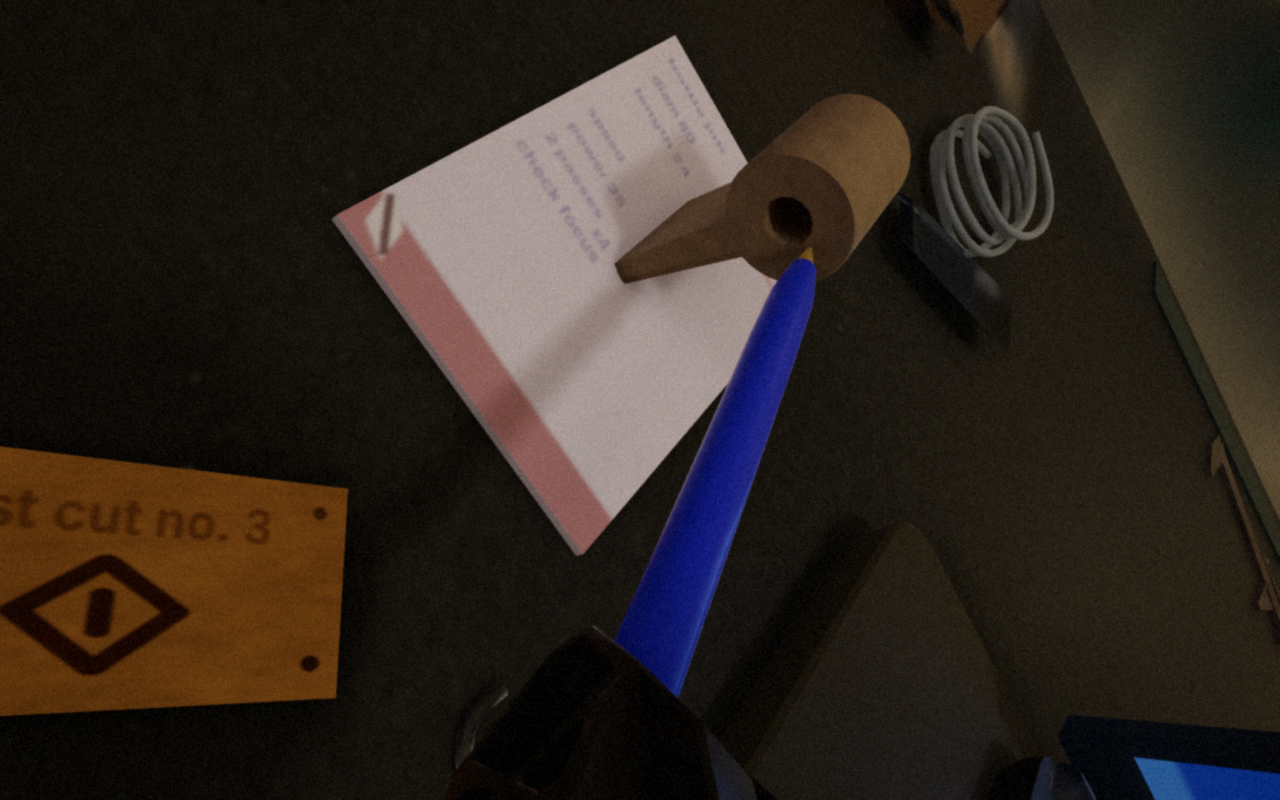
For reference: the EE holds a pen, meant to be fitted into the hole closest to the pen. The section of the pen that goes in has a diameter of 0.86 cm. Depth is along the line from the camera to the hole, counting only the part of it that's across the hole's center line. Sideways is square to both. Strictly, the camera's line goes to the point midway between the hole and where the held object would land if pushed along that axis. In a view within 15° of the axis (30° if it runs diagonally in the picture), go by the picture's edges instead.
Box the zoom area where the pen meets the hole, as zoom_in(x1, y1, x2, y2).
zoom_in(740, 120, 900, 280)
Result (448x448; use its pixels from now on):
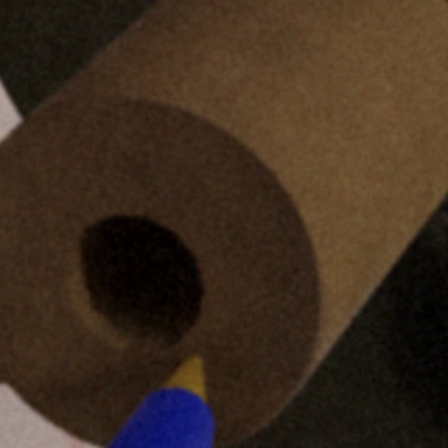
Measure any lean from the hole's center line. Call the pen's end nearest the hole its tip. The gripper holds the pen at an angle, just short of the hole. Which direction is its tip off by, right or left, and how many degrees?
Left, 8 degrees
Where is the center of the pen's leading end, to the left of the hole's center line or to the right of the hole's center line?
right
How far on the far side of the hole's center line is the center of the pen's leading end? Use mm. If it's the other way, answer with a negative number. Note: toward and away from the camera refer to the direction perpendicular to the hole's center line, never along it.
1.1
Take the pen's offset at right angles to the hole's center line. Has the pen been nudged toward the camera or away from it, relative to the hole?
Away from it
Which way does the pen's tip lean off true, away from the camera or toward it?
Away
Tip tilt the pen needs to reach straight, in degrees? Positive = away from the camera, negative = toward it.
-7°
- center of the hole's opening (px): (133, 285)
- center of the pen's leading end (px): (195, 361)
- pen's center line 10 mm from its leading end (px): (172, 419)
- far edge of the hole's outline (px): (91, 333)
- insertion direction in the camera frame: [0.48, -0.54, 0.69]
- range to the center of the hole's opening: 19.0 cm
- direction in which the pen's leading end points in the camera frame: [0.31, -0.55, 0.77]
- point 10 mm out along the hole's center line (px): (82, 339)
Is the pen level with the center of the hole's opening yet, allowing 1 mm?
yes
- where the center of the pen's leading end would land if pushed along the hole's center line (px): (197, 359)
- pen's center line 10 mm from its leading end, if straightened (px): (147, 418)
